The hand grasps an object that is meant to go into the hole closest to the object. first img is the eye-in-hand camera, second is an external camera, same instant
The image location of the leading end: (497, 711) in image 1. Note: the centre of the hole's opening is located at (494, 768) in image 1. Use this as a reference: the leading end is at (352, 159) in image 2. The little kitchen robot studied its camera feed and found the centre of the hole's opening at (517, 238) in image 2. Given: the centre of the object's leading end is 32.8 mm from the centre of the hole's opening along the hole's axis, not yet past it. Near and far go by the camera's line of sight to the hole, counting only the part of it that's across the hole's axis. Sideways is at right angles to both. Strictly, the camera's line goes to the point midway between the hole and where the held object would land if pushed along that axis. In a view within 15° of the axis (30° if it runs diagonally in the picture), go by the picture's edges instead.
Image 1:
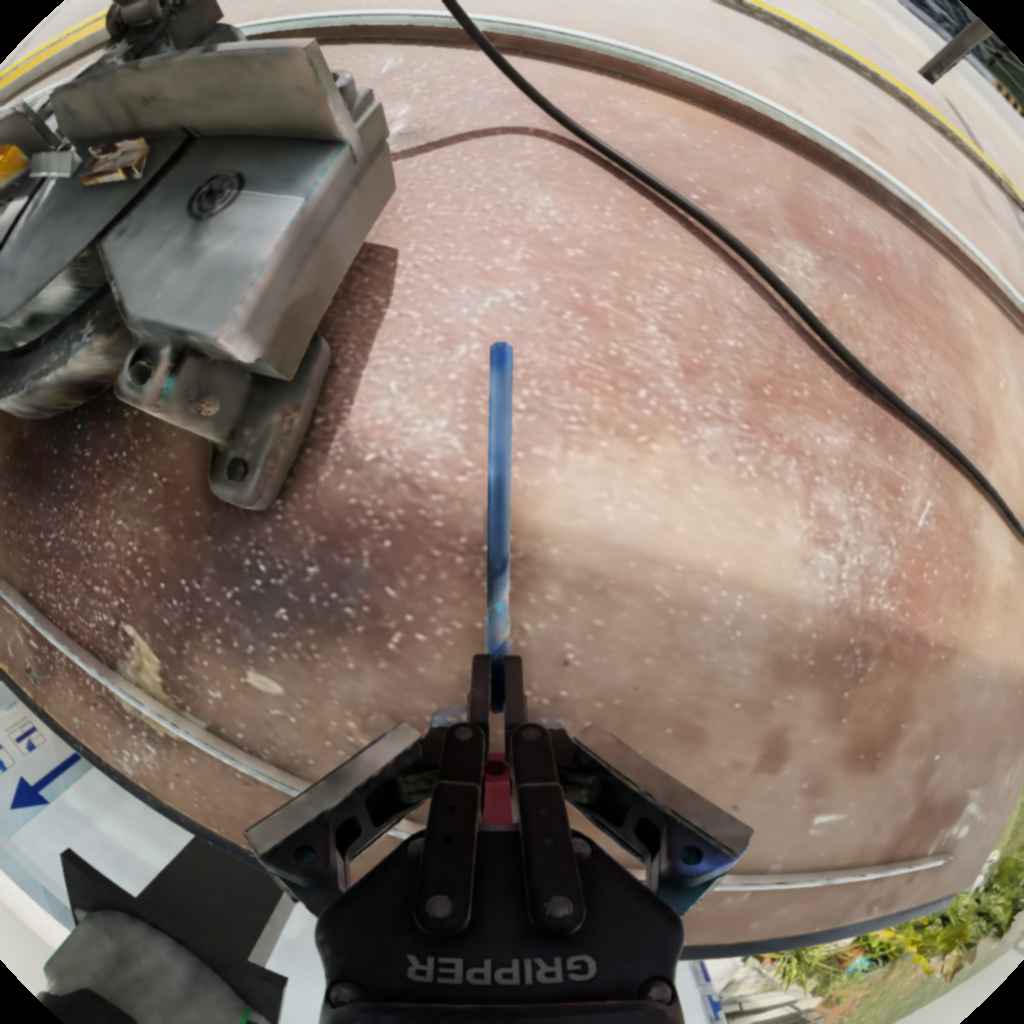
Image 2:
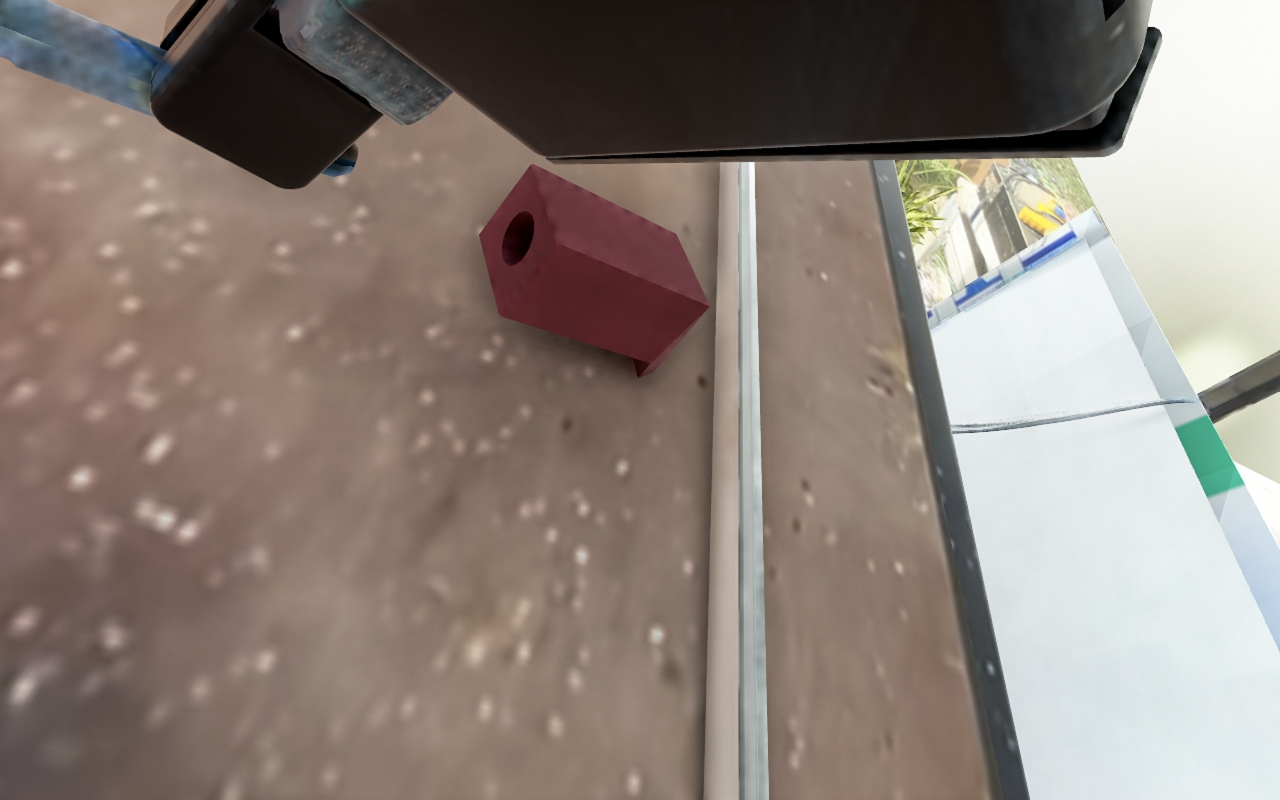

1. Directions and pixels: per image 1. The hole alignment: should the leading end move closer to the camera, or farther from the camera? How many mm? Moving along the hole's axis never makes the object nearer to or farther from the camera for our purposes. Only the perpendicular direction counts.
farther, 1.9 mm
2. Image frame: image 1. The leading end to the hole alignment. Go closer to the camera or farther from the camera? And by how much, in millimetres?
farther, 1.9 mm
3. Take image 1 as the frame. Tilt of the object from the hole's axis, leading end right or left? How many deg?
0°
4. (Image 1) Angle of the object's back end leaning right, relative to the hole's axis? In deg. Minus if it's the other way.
0
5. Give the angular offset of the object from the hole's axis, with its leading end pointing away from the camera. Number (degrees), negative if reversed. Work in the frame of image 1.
-1
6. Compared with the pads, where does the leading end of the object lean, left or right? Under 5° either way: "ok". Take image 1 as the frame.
ok
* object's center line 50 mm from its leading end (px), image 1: (498, 595)
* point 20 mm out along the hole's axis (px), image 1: (495, 733)
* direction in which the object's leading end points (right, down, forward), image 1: [-0.02, 0.99, 0.16]
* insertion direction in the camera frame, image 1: [-0.03, 0.98, 0.18]
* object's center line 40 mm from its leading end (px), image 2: (34, 35)
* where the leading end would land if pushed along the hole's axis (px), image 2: (522, 229)
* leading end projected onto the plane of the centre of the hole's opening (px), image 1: (496, 770)
